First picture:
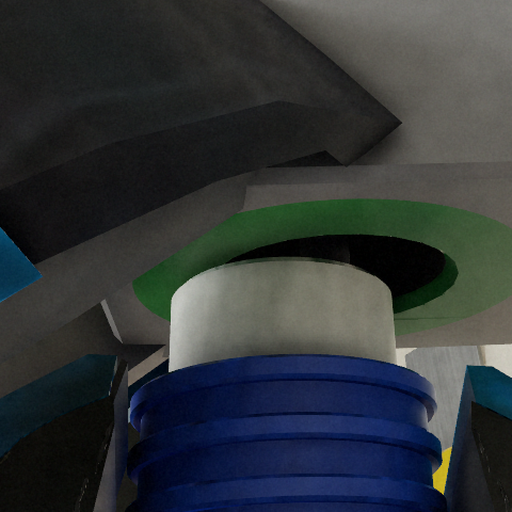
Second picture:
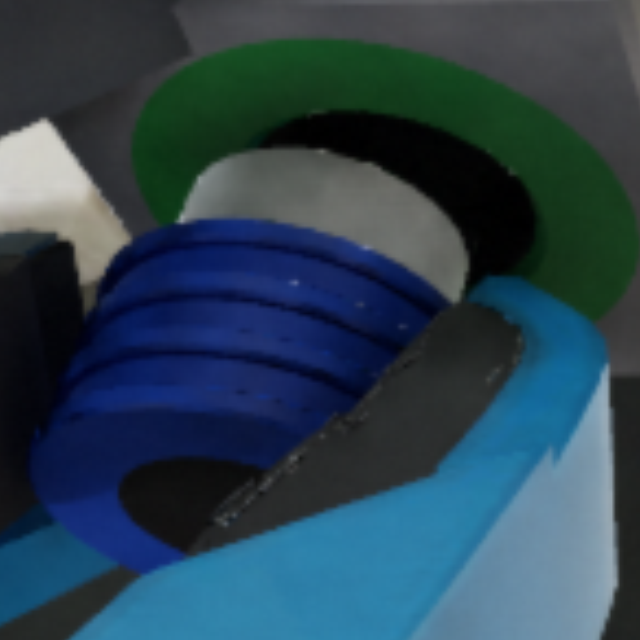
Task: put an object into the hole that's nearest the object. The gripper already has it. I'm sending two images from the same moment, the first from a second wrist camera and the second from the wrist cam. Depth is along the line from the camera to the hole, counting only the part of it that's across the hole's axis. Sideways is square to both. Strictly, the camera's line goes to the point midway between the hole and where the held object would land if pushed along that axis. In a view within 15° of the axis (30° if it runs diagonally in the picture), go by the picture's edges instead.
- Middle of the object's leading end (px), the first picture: [281, 296]
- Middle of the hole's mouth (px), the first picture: [332, 281]
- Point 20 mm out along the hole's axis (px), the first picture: [342, 421]
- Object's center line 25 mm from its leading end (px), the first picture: [285, 474]
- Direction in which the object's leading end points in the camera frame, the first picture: [-0.04, -0.86, 0.52]
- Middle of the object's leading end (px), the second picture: [332, 233]
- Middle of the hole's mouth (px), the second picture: [391, 214]
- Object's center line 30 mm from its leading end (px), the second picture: [262, 446]
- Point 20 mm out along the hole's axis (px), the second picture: [354, 353]
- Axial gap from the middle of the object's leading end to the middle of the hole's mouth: 1 mm
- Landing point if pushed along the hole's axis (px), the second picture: [335, 225]
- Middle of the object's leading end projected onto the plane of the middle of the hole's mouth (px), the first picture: [281, 288]
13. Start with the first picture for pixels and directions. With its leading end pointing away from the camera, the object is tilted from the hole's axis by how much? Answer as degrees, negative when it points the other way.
+1
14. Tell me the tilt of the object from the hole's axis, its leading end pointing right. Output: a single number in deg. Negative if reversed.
+1
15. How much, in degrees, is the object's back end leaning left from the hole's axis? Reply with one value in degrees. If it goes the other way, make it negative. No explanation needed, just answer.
+1
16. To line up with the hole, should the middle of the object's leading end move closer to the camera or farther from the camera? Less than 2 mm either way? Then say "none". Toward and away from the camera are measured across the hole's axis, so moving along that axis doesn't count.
none
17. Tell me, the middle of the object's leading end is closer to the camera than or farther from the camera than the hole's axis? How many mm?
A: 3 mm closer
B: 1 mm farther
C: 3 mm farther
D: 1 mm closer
B
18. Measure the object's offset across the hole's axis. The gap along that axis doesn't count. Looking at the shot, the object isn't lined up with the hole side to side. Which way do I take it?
Right
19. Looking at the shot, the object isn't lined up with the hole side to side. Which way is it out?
Left
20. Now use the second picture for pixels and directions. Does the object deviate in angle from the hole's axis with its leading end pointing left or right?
Right
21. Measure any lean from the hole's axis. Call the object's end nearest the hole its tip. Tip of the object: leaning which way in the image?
Right
